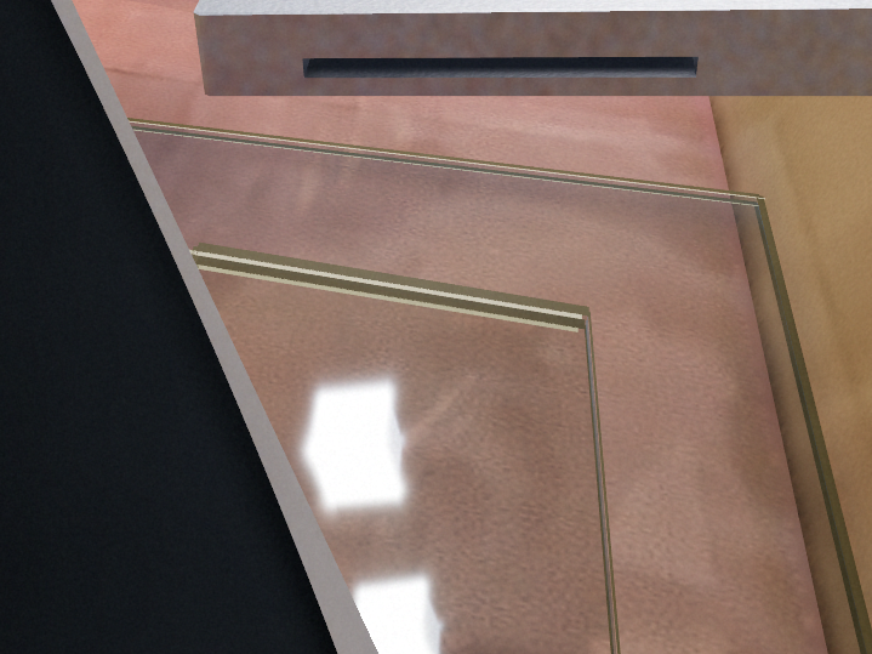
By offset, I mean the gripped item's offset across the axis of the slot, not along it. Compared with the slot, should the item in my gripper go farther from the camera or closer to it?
It should go closer to the camera.
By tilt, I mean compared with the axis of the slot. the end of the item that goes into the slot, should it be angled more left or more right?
right
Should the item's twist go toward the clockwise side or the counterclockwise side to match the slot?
counterclockwise
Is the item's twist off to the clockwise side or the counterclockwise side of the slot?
clockwise
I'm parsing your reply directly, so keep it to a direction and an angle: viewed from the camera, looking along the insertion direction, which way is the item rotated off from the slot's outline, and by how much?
clockwise 10°
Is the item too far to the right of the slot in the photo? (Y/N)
N
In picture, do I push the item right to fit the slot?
Yes
